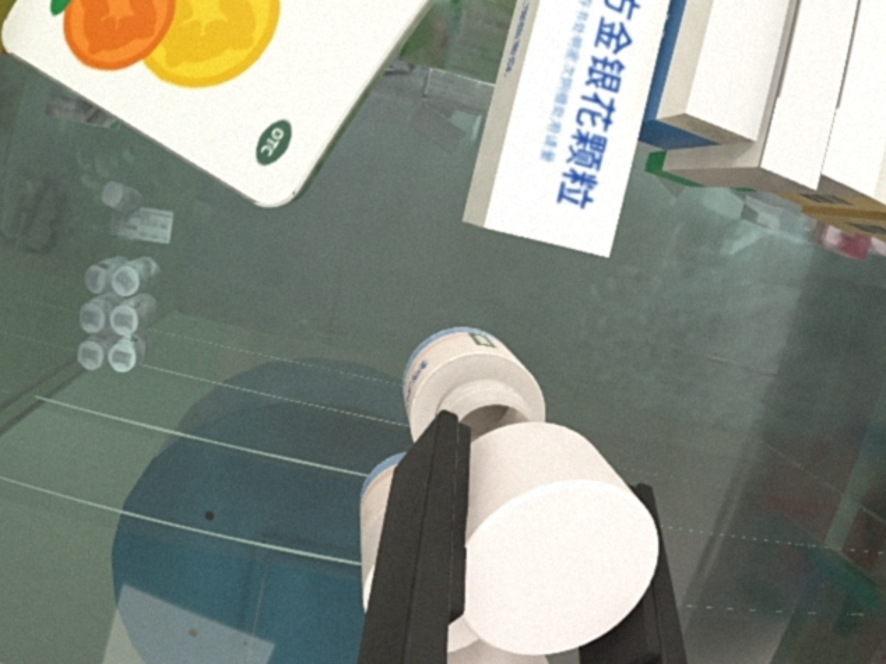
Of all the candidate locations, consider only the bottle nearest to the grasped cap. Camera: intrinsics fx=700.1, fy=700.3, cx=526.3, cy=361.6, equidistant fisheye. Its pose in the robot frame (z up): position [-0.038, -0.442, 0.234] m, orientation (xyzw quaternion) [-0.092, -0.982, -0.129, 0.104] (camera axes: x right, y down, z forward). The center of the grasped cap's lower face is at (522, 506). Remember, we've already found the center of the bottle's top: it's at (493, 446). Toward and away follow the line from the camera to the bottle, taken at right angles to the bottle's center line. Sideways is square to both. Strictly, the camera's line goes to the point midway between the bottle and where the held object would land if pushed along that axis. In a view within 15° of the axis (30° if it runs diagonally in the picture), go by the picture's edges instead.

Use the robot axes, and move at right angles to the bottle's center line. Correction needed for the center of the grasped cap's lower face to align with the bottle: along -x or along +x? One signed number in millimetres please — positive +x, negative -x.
0
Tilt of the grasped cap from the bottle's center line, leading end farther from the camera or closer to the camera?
Closer
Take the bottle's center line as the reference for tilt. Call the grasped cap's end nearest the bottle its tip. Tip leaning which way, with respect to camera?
Toward the camera.
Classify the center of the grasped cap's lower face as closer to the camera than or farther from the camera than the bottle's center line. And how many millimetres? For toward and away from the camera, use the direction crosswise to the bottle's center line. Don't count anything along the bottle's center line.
1 mm farther
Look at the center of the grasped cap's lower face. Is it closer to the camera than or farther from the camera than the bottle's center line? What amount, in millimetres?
1 mm farther
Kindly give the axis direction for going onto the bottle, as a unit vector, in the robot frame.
[0.00, 0.00, -1.00]
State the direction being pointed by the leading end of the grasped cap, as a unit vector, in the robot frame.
[0.04, -0.10, -0.99]
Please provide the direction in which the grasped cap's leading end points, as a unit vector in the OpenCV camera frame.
[-0.28, -0.32, 0.90]
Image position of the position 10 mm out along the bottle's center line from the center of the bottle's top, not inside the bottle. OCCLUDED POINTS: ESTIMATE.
(501, 460)
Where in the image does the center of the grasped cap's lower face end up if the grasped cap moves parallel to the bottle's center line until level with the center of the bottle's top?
(492, 449)
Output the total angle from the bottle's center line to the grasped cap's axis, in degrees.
6
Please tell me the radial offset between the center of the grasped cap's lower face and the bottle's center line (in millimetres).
1
